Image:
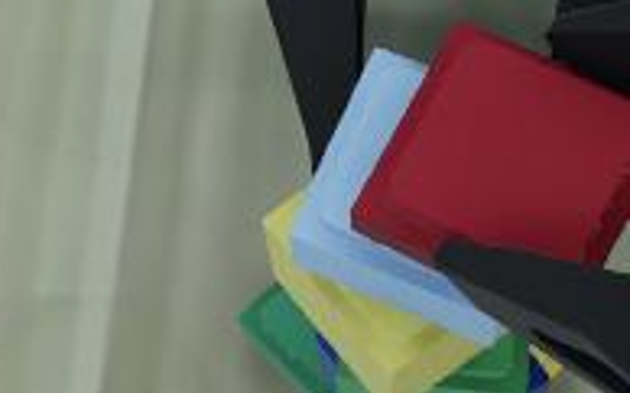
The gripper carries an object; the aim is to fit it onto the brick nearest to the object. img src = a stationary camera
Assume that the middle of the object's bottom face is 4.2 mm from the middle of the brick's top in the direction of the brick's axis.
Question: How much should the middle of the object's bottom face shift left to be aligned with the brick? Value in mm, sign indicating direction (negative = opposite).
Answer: 9.9

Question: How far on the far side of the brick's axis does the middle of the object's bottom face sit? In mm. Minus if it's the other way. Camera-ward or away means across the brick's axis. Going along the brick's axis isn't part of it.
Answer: -2.2

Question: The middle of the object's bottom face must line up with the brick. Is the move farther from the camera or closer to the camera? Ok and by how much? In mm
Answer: 2.2 mm farther

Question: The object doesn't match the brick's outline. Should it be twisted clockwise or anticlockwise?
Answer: anticlockwise

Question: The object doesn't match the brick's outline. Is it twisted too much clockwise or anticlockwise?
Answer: clockwise

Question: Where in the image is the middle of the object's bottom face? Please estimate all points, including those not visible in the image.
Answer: (508, 184)

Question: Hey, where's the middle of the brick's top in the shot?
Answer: (436, 170)

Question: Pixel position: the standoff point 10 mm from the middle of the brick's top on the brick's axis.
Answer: (437, 150)

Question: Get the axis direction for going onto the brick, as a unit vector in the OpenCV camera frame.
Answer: [0.28, 0.29, 0.91]

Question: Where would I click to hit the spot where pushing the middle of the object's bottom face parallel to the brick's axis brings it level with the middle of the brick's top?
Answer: (507, 192)
